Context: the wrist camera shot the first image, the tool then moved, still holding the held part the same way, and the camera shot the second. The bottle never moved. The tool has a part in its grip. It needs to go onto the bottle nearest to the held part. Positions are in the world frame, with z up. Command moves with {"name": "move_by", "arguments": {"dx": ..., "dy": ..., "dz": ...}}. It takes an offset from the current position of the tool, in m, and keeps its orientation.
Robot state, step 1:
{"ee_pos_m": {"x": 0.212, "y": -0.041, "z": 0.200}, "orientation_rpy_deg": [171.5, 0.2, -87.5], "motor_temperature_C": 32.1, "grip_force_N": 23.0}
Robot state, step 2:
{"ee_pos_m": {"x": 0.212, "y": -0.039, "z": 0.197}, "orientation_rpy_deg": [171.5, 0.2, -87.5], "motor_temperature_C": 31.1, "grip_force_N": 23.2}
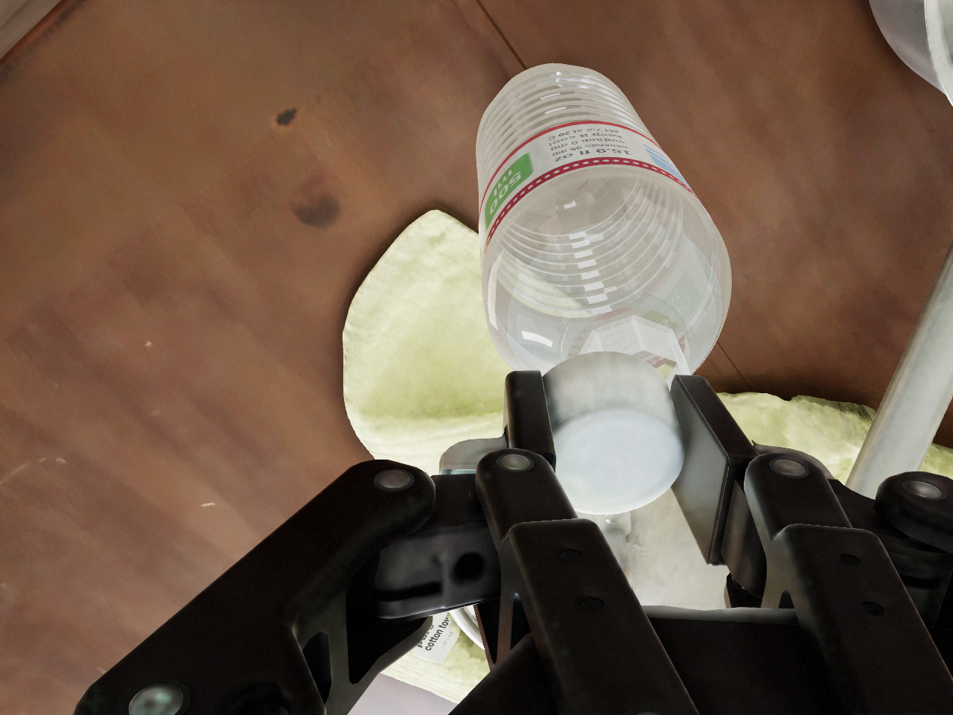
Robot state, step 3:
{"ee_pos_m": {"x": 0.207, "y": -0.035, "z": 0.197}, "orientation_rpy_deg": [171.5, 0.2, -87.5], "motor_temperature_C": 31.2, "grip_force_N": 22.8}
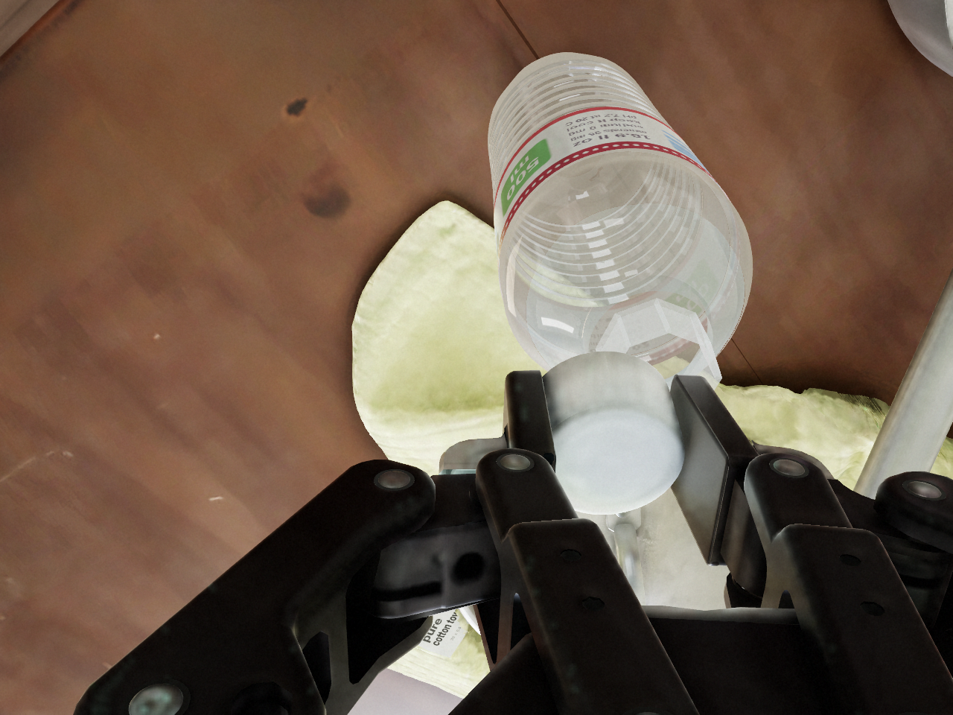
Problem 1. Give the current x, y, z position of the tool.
{"x": 0.207, "y": -0.035, "z": 0.197}
